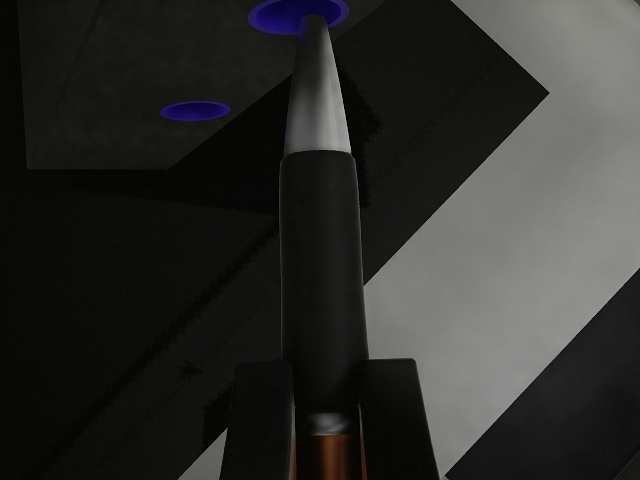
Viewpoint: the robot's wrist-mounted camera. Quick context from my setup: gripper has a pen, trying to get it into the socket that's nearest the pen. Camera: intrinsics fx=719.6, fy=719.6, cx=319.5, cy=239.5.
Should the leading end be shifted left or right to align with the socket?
Left

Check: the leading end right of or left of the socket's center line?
Right

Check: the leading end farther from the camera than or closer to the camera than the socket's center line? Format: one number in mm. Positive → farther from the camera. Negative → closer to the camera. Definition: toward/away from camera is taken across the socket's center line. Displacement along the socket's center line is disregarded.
-5.2

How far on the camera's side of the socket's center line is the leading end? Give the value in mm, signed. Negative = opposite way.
5.2

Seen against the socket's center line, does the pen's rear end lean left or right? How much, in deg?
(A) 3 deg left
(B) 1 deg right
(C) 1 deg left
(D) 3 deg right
A

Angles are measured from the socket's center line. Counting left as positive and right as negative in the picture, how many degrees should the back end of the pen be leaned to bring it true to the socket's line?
-3°
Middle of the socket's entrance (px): (298, 15)
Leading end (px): (313, 19)
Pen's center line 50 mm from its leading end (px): (325, 392)
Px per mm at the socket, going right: 7.0
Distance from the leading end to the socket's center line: 5.6 mm
